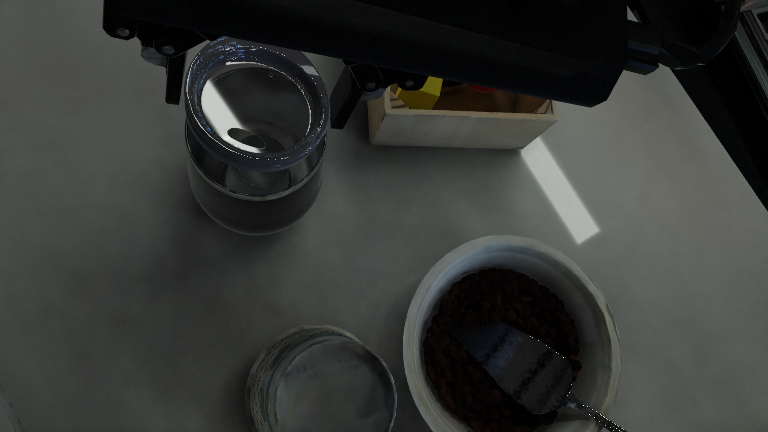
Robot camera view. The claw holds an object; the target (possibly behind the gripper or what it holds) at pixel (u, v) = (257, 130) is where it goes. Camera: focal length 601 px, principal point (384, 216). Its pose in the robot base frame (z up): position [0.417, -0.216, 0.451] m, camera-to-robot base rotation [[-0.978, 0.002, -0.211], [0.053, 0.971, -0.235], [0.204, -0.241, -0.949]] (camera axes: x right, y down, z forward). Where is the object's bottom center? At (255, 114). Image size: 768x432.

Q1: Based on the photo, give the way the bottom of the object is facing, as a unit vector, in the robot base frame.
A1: [0.17, 0.19, -0.97]

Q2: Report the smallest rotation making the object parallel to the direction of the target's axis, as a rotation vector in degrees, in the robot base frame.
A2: [-11, 10, 0]

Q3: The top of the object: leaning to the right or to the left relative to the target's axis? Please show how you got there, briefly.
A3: Bottom at (255, 114)
10 mm back along its center line: (259, 103)
If it were straight, that would be at (255, 106)
The difference has a component of 3.3 px to the right
At about 1.91 px/mm, that's 3.3 / 1.91 = 1.7 mm
Its top leans asin(1.7 / 10) = 10° that way, so its bottom points to the left
Final answer: Right

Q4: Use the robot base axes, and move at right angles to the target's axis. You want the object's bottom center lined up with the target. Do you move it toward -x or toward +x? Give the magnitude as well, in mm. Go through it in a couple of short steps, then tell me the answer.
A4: Move to the right ≈ 1.0 mm, along [-1.00, 0.01, 0.00]
Move away from the viewer ≈ -4.5 mm, along [-0.01, -1.00, 0.00]
x: 1.0 × -1.0 + -4.5 × -0.01 = -1.0 mm
Final answer: 1.0 mm -x

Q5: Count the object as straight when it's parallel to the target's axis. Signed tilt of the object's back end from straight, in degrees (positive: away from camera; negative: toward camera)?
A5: +11°

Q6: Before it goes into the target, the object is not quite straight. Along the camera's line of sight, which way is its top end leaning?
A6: Away from the camera

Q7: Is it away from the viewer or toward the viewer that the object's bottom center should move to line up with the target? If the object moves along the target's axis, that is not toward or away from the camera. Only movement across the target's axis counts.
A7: Toward

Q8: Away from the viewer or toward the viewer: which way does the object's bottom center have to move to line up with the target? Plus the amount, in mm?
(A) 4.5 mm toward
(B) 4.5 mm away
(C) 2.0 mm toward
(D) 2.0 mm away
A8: A

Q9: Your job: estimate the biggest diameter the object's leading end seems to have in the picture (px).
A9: 138

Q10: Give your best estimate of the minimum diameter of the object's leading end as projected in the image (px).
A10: 108

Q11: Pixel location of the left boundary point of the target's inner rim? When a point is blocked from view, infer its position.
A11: (186, 127)

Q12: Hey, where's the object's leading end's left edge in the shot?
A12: (184, 104)

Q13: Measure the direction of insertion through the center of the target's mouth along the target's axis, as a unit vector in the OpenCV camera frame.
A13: [-0.20, 0.24, 0.95]

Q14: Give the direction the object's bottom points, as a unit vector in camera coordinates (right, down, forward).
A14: [-0.36, 0.42, 0.83]

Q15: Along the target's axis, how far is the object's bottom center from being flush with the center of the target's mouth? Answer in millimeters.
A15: 12.2 mm

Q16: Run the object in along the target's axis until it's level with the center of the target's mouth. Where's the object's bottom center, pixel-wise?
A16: (255, 122)
